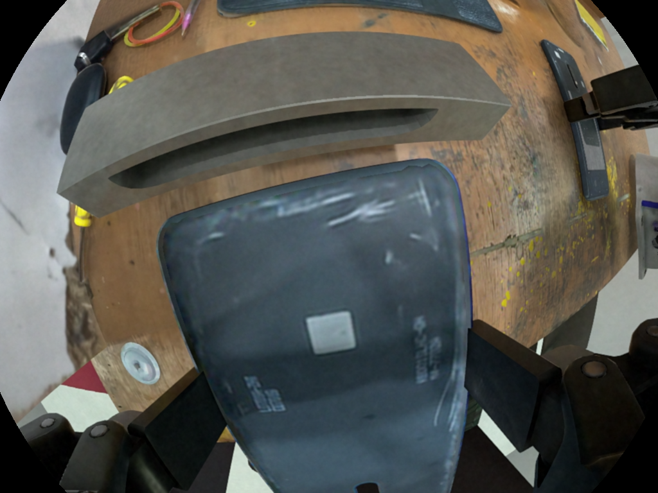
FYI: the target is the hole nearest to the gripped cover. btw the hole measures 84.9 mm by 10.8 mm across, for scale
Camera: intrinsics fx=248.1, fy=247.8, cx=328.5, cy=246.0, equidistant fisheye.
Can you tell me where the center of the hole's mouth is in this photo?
(271, 139)
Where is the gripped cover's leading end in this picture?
(290, 183)
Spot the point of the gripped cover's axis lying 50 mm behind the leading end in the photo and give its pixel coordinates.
(334, 373)
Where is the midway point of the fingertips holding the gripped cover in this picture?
(338, 369)
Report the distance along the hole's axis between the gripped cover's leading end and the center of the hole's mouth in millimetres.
9.9 mm
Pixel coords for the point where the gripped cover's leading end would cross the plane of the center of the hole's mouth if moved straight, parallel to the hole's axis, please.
(283, 150)
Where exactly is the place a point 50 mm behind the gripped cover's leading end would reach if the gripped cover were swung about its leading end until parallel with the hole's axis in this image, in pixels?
(345, 407)
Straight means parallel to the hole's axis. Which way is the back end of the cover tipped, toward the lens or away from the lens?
Away from the lens
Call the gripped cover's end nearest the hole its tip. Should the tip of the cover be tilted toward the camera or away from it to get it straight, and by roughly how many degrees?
Away from the camera, 21°
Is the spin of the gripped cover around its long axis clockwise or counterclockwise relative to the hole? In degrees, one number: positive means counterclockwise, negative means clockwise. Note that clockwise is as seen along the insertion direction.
9
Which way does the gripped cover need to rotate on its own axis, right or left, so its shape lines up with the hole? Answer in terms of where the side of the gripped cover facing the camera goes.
Right
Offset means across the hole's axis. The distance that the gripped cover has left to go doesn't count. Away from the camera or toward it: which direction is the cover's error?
Away from the camera.
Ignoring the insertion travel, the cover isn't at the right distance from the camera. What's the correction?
Bring it closer to the camera.
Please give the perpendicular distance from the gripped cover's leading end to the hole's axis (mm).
5.6 mm
